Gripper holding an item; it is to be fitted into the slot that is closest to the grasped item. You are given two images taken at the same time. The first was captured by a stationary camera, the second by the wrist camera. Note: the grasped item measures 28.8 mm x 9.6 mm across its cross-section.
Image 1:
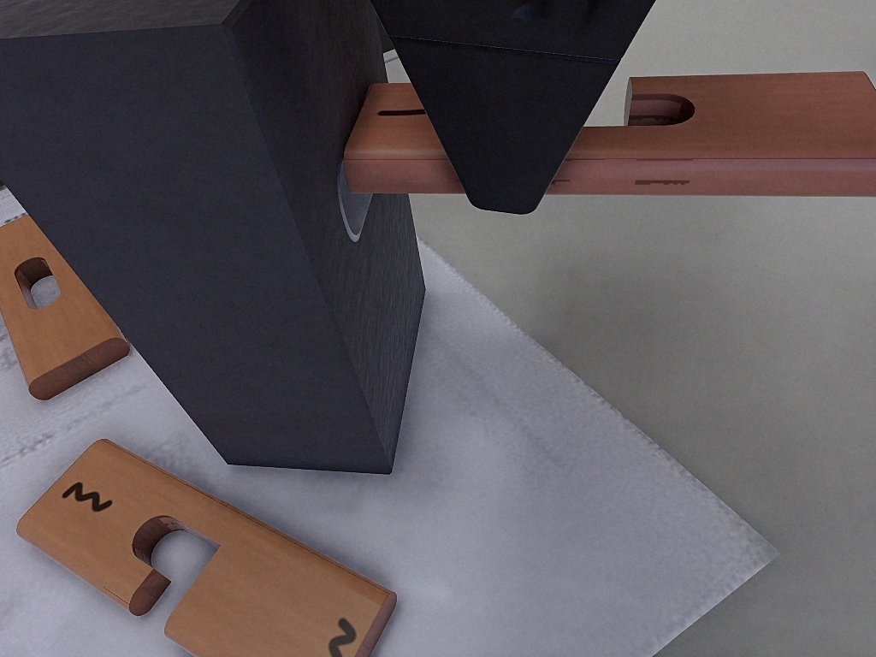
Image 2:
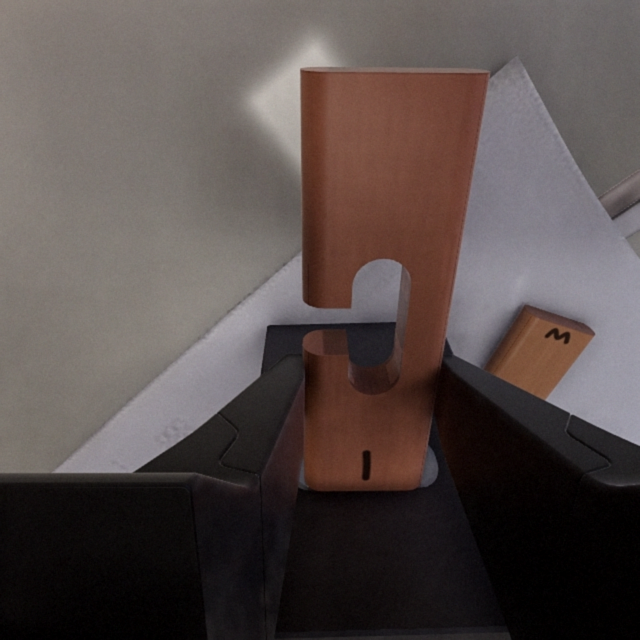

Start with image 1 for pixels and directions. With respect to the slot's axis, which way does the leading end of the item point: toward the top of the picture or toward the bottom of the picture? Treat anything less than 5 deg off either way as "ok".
ok
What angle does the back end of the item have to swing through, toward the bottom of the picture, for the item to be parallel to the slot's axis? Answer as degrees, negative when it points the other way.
-1
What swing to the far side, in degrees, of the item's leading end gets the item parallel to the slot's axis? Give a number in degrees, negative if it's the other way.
-1
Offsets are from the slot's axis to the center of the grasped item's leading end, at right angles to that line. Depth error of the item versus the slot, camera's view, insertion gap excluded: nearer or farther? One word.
nearer
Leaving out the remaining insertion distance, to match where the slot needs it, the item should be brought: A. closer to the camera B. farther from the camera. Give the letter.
B
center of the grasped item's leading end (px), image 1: (364, 136)
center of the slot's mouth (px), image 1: (364, 160)
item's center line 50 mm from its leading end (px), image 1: (631, 133)
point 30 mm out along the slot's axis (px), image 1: (514, 156)
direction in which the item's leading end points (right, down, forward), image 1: [-0.98, -0.05, 0.18]
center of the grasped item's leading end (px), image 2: (362, 475)
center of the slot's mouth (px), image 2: (362, 461)
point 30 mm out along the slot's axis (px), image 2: (366, 367)
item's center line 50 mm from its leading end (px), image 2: (376, 295)
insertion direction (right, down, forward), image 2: [0.02, 0.85, 0.52]
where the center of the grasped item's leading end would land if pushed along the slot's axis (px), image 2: (362, 477)
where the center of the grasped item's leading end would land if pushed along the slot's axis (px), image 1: (359, 136)
